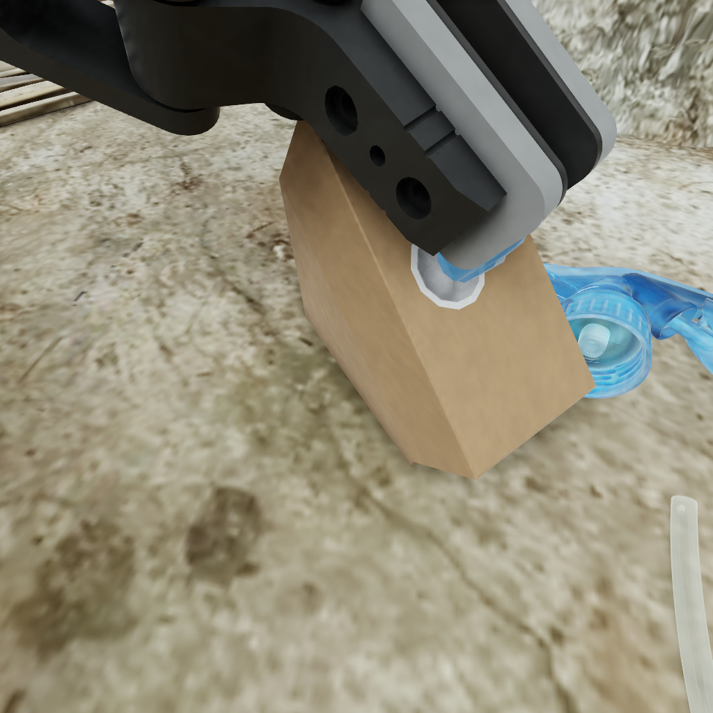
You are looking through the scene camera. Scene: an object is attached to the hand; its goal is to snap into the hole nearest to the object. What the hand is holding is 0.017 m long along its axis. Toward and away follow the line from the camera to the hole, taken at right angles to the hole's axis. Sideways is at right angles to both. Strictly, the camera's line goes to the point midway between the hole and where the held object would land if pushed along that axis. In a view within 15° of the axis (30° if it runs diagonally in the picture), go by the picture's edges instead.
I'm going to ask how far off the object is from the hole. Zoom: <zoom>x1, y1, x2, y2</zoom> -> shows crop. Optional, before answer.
<zoom>360, 190, 510, 340</zoom>
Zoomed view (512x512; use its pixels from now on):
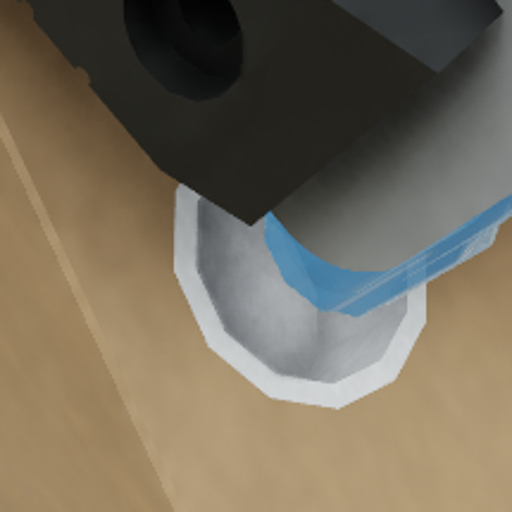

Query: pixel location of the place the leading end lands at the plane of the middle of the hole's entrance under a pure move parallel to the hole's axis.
(304, 254)

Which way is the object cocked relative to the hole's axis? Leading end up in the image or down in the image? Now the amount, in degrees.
Down, 4 deg

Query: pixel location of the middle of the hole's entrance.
(305, 258)

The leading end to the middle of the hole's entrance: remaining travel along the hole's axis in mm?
3.3 mm

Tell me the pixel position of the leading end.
(334, 236)

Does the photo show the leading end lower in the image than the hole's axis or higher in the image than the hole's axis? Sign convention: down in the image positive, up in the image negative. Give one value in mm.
-0.3

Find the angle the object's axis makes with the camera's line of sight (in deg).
42 deg
